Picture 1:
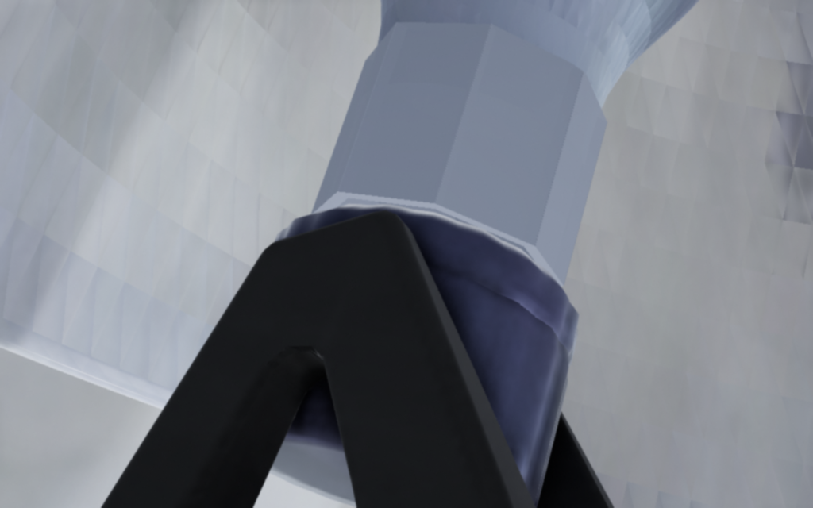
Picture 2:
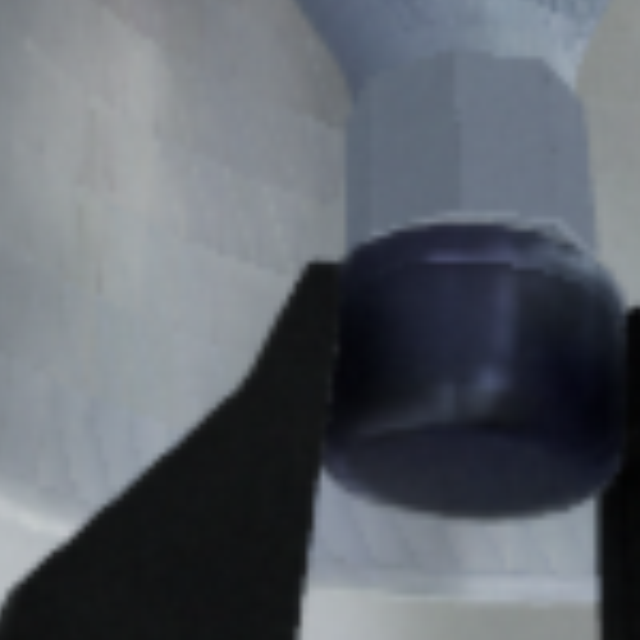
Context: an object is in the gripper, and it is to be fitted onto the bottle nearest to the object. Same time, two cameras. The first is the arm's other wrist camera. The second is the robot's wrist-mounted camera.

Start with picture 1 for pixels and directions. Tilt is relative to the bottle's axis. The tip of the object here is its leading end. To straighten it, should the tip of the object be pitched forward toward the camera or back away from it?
The tip should be pitched forward toward the camera.
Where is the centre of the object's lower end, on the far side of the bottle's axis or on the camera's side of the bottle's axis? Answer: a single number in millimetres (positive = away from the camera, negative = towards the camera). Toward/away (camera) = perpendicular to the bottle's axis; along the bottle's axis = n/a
0.2
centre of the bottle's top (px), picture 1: [436, 250]
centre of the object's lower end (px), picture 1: [428, 276]
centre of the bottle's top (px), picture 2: [472, 263]
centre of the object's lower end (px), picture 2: [475, 288]
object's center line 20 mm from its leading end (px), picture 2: [466, 443]
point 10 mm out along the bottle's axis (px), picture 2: [477, 342]
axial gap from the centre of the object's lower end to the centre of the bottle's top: 3.2 mm
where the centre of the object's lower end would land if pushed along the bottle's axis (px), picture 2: [474, 263]
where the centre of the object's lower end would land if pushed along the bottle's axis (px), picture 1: [437, 250]
